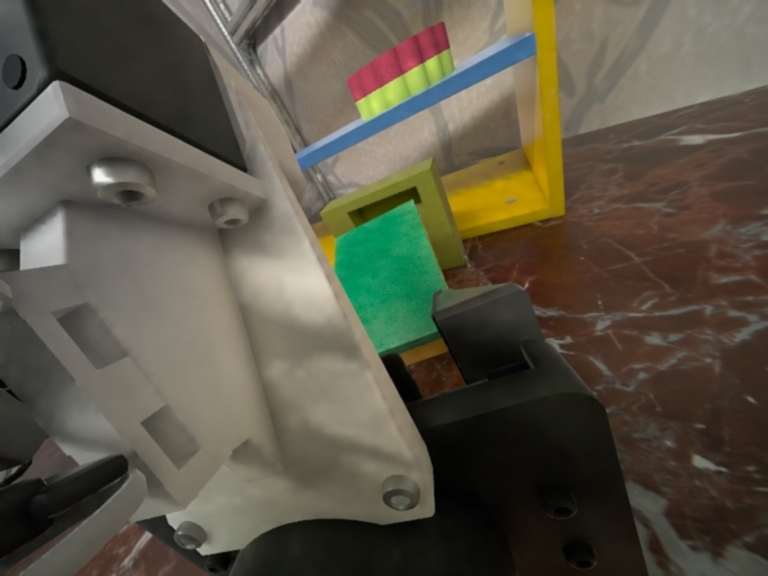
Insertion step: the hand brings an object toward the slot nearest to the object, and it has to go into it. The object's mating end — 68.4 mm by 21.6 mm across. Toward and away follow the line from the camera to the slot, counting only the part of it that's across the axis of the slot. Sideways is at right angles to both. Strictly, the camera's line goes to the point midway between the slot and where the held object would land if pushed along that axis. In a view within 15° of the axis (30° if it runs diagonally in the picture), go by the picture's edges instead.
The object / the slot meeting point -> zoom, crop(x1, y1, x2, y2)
crop(190, 150, 450, 410)
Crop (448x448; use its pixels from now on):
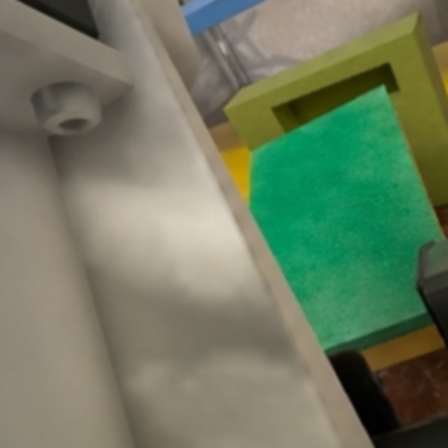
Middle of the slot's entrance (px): (335, 105)
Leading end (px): (325, 136)
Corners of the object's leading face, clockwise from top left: (250, 151), (383, 83), (400, 121), (274, 182)
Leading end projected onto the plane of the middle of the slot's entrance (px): (340, 105)
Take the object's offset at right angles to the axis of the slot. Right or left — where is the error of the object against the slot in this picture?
Right
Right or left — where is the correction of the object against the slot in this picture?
Left
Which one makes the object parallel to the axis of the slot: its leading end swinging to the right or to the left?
Right
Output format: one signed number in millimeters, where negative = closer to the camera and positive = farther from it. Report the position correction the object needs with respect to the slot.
2
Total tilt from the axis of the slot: 20 degrees
